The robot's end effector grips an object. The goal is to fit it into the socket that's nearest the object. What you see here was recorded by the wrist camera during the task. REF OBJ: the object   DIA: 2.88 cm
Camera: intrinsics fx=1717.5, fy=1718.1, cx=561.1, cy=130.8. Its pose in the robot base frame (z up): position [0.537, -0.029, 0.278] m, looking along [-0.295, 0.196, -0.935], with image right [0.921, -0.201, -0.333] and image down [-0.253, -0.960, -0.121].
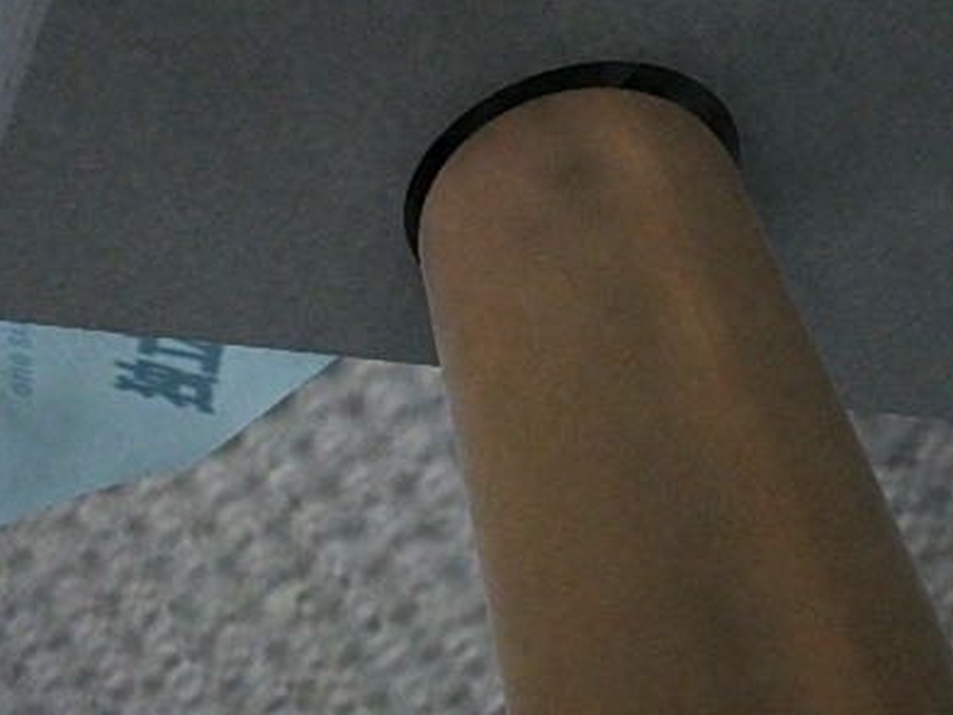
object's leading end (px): [578, 216]
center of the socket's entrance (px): [574, 192]
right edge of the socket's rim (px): [738, 134]
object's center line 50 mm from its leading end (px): [724, 674]
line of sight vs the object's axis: 38.7°
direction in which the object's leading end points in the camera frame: [-0.18, -0.56, 0.81]
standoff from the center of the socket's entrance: 3 mm
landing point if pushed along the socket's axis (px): [570, 193]
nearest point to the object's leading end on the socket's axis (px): [582, 215]
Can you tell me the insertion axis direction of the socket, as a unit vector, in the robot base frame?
[-0.26, 0.84, -0.48]
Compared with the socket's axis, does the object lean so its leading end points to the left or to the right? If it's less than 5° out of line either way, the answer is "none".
none
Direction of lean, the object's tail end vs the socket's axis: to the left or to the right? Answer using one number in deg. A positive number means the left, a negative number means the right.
1.1
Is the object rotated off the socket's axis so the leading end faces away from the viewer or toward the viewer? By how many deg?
away, 10.6°
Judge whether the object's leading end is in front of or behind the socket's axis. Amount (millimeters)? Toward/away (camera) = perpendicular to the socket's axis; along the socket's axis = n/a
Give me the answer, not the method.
0 mm
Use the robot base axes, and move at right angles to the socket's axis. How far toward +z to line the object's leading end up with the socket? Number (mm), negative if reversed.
0
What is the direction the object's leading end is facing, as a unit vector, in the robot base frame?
[-0.27, 0.73, -0.63]
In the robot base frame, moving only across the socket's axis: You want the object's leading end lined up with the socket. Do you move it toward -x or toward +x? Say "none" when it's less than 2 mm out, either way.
none
